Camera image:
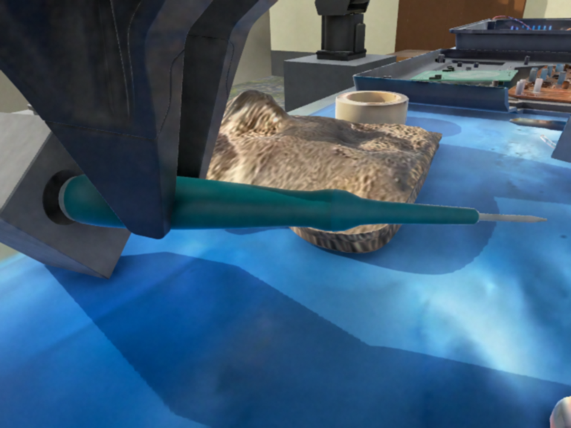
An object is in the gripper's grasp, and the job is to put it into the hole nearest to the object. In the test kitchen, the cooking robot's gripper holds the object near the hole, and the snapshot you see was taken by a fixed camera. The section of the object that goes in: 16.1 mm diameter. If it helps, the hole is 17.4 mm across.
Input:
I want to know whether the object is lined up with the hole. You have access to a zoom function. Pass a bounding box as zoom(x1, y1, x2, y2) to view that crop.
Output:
zoom(0, 30, 290, 320)
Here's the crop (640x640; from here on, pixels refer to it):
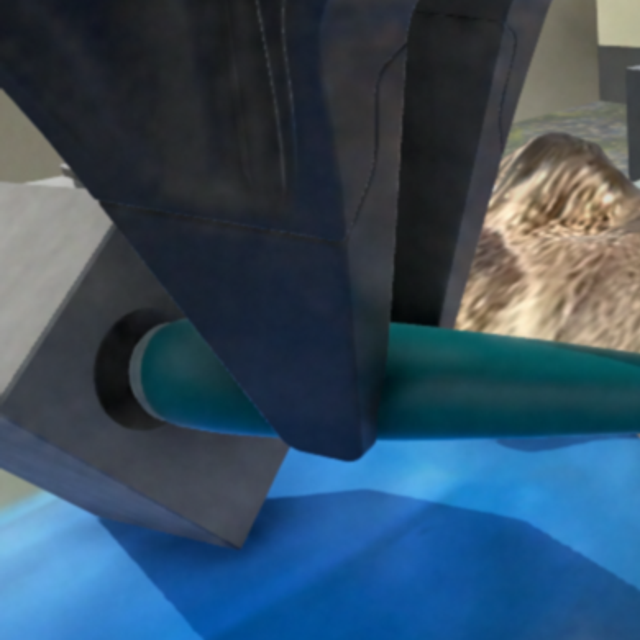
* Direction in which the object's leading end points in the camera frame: [-0.97, -0.05, 0.25]
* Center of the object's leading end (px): [158, 371]
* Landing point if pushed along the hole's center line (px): [148, 369]
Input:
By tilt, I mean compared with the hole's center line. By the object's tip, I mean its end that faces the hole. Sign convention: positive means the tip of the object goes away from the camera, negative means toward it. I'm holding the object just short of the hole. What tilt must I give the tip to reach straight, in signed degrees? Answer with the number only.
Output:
4
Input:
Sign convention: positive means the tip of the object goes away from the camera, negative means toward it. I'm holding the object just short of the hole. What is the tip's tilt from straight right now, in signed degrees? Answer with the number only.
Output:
-4
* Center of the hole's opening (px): [149, 369]
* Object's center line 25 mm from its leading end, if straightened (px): [304, 395]
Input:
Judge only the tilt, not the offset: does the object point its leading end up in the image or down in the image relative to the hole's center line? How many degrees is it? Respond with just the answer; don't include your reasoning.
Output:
6 degrees down
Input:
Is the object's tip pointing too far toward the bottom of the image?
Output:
Yes
